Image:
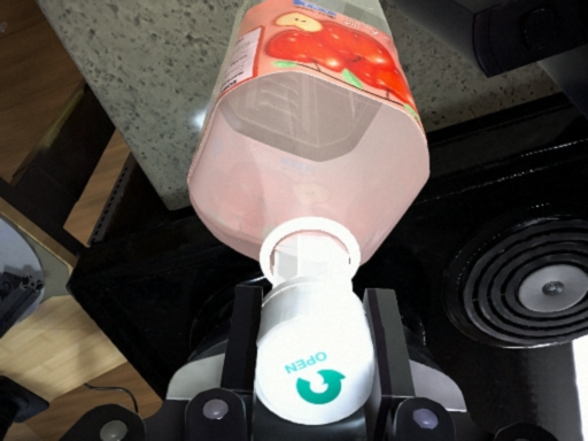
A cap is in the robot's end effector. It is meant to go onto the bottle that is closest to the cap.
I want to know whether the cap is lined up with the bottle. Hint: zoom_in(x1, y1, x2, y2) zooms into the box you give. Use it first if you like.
zoom_in(180, 211, 410, 441)
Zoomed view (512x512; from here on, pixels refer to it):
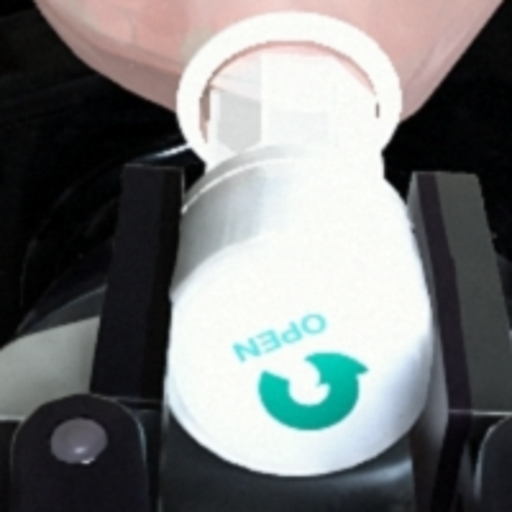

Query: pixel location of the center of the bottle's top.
(292, 206)

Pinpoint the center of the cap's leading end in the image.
(292, 258)

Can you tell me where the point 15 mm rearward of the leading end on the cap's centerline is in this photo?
(298, 328)

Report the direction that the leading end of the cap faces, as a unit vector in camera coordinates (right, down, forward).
[-0.01, -0.33, 0.94]

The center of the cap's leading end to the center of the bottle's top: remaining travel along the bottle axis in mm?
13.9 mm

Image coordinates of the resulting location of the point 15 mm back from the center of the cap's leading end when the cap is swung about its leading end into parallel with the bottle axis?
(294, 360)

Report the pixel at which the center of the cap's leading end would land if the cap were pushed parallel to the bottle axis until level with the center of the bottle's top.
(290, 177)

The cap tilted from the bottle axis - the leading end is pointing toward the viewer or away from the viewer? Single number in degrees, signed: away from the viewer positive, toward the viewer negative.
18

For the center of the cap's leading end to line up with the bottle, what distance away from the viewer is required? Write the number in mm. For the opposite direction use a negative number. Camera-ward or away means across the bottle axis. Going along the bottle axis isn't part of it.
5.4

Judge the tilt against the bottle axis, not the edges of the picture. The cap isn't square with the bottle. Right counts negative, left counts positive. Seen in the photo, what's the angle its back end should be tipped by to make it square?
2°

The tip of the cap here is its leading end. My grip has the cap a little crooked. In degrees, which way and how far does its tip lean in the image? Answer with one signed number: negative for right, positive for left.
2°
